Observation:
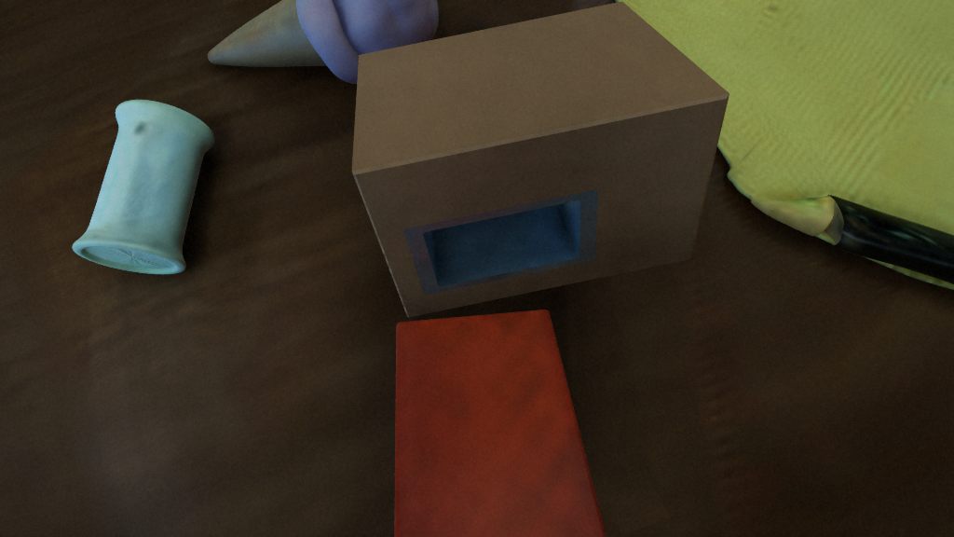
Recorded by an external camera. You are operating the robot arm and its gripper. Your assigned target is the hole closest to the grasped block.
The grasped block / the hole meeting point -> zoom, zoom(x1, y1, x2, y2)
zoom(290, 7, 820, 537)
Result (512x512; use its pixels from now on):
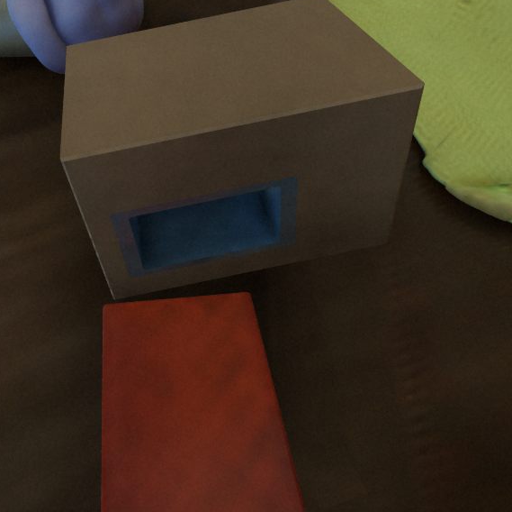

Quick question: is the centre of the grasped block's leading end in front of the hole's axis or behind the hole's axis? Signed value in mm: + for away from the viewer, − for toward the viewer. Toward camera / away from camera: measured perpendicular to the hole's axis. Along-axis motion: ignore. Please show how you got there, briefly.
Leading end at [177, 317], hole at [208, 230]
Gap along the axis ≈ 11.8 mm
Pushed straight in, it lands at [169, 274]
Its miss has a component of 34.2 px away from the viewer
Scale that way ≈ 3.36 px/mm
Offset = 34.2 / 3.36 = 10.2 mm
Final answer: 10.2

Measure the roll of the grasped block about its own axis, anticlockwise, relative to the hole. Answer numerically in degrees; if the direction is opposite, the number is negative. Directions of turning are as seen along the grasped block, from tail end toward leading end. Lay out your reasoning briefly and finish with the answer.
Across its leading end, its midline runs from [106, 323] to [246, 310]
Matched to the hole, that would run from [108, 328] to [247, 305]
So it's rolled about 7° clockwise
Final answer: -7

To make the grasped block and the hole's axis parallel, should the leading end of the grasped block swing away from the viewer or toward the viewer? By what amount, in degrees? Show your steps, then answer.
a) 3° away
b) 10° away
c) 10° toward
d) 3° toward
Leading end at [177, 317]
30 mm back along its center line: [196, 473]
If it were straight, that would be at [204, 469]
The difference has a component of 3.4 px away from the viewer
At about 2.5 px/mm, that's 3.4 / 2.5 = 1.4 mm
Its tail end leans asin(1.4 / 30) = 3° that way, so its leading end points toward the viewer
Final answer: a

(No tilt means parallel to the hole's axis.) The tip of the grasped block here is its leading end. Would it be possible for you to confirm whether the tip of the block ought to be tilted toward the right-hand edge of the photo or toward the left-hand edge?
It ought to be tilted toward the left-hand edge.

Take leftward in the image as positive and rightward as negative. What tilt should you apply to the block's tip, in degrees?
3°

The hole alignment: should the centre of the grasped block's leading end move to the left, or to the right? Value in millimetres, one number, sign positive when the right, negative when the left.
9.9

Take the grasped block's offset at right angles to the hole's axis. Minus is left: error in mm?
-9.9 mm

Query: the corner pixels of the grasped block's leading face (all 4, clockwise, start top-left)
[102, 303], [250, 290], [243, 329], [110, 341]

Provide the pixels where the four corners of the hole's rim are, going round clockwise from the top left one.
[128, 217], [280, 186], [280, 241], [143, 270]

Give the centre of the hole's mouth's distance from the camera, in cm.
9.7 cm

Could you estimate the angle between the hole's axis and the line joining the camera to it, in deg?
43

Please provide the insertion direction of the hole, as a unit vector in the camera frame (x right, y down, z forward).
[-0.15, -0.69, 0.71]

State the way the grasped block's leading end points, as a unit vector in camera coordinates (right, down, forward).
[-0.10, -0.73, 0.68]

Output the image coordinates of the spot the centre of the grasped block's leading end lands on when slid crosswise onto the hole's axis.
[220, 272]
